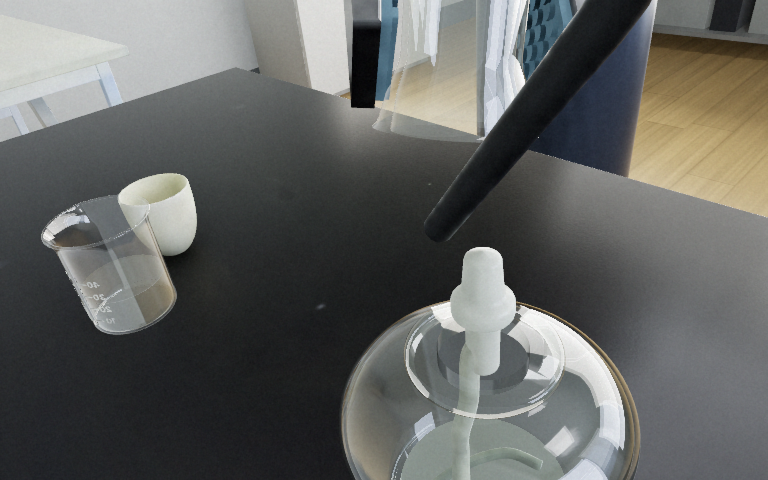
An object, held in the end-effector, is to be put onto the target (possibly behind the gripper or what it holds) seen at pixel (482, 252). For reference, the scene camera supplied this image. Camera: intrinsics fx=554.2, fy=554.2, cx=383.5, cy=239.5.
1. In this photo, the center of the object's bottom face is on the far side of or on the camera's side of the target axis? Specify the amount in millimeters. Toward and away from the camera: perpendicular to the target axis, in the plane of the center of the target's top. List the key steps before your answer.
Bottom at (454,132), target at (482,252)
Gap along the axis ≈ 37.9 mm
Pushed straight on, it lands at (458,275)
Its miss has a component of 22.6 px towards the camera
Scale that way ≈ 2.34 px/mm
Offset = 22.6 / 2.34 = 9.7 mm
=> Camera's side, 9.7 mm
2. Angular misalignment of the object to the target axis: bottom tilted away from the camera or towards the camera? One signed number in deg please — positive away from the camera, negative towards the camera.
-16
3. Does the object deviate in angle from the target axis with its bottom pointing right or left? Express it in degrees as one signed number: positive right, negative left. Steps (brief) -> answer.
Bottom at (454,132)
20 mm back along its center line: (462,31)
If it were straight, that would be at (451,34)
The difference has a component of 11.0 px right
At about 5.19 px/mm, that's 11.0 / 5.19 = 2.1 mm
Its top leans asin(2.1 / 20) = 6° that way, so its bottom points left
=> -6
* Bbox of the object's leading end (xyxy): [371, 122, 539, 145]
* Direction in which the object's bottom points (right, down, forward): [-0.05, 0.95, 0.31]
